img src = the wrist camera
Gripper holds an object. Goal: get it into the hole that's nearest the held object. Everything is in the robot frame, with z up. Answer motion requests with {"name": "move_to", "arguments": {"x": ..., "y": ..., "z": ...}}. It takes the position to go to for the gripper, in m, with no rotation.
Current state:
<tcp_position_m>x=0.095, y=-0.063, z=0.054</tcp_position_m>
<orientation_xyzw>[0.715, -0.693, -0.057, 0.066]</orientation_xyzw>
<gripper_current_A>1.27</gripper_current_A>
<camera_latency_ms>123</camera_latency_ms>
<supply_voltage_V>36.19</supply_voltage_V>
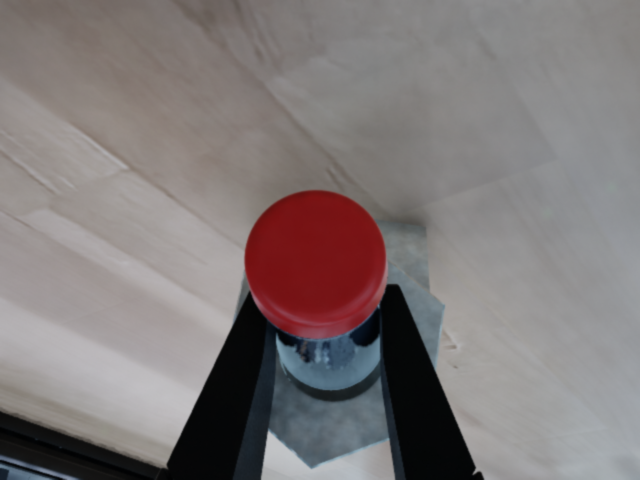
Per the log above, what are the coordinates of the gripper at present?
x=0.095, y=-0.063, z=0.054
